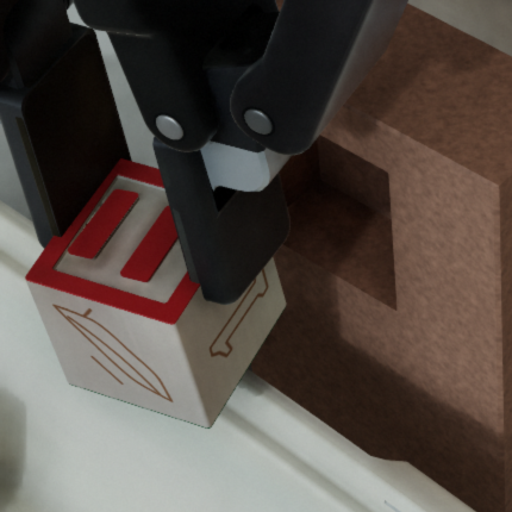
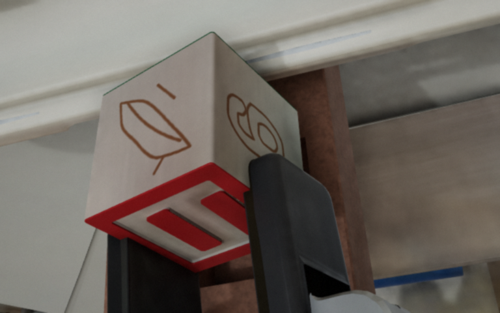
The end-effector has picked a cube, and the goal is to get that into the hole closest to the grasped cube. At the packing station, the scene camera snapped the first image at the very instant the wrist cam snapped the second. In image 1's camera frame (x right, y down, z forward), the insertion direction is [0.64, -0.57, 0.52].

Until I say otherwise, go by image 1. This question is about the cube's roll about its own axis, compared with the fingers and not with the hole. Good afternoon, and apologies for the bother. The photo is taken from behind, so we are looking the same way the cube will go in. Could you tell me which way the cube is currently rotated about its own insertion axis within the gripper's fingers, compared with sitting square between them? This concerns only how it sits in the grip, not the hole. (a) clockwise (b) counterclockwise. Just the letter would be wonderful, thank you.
a
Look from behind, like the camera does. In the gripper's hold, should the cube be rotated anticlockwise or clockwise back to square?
It should be rotated anticlockwise by 2 degrees.
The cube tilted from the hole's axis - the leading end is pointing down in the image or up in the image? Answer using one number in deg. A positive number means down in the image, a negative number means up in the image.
-16
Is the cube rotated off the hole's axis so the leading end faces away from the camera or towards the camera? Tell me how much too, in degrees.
away, 3 degrees
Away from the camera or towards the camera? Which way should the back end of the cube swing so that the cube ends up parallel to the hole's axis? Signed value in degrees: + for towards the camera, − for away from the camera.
-3
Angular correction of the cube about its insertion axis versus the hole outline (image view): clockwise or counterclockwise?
clockwise
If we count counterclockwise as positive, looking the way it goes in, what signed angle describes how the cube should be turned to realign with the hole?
-2°
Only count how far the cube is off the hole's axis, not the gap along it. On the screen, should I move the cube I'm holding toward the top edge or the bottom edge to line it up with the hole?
bottom
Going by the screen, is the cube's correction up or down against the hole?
The correction is down on the screen.
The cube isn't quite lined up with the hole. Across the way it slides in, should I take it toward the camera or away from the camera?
toward
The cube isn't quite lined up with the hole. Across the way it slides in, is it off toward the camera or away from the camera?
away
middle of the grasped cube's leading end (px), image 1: (200, 230)
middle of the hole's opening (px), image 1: (320, 202)
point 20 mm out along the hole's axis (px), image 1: (246, 263)
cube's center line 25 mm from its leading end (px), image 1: (131, 334)
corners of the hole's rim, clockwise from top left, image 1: (242, 91), (388, 172), (397, 311), (258, 230)
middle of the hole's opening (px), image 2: (247, 212)
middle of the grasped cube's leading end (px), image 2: (245, 191)
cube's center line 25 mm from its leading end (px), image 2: (166, 136)
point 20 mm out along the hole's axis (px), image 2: (214, 182)
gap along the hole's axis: 22.5 mm
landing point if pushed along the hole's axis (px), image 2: (279, 225)
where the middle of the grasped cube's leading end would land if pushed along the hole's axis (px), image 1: (285, 163)
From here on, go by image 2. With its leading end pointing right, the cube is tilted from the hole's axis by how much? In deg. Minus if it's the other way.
+15
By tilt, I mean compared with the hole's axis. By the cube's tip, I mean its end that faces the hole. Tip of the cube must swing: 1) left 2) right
1
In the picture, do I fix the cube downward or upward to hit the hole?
Fix it upward in the picture.
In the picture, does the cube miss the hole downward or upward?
It misses downward in the picture.
